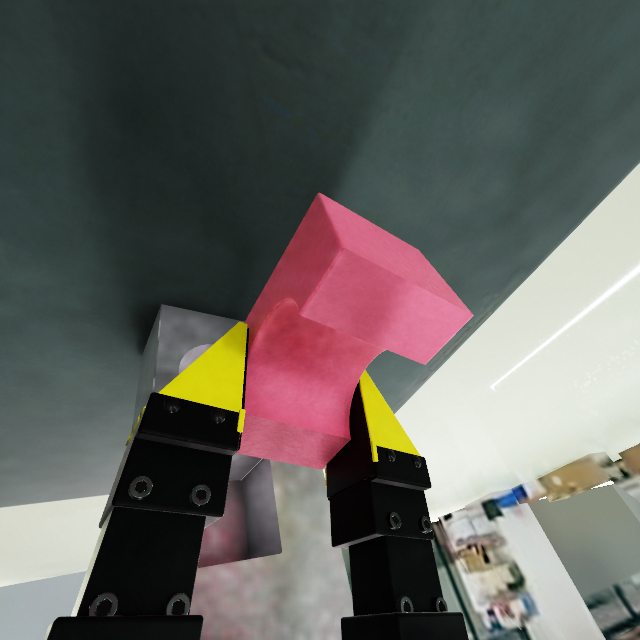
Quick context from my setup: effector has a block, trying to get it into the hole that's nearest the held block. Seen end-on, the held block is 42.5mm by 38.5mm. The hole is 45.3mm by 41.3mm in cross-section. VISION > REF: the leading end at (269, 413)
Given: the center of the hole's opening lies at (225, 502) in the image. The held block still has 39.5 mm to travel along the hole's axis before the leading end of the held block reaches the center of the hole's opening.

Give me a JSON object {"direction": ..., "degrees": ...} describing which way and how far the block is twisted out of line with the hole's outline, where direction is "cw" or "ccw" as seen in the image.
{"direction": "cw", "degrees": 10.3}
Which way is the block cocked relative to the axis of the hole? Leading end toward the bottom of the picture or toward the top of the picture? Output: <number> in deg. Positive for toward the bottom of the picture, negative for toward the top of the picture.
+7.1
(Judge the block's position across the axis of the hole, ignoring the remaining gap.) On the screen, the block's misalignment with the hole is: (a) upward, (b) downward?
(a) upward
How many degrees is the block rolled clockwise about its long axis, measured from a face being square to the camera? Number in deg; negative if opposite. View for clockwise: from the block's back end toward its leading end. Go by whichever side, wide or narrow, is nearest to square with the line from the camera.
-30.2
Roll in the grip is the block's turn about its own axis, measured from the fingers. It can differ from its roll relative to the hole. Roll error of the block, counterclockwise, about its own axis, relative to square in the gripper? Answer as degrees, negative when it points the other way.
+0.1
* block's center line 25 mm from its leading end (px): (301, 371)
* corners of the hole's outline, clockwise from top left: (169, 453), (269, 452), (282, 553), (162, 574)
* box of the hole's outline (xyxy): [162, 452, 282, 574]
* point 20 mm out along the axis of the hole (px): (244, 484)
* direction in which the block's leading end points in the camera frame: [-0.51, 0.73, 0.46]
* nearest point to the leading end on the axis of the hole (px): (266, 462)
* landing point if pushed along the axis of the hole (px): (231, 457)
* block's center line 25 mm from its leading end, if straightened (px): (300, 377)
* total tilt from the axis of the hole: 7.1°
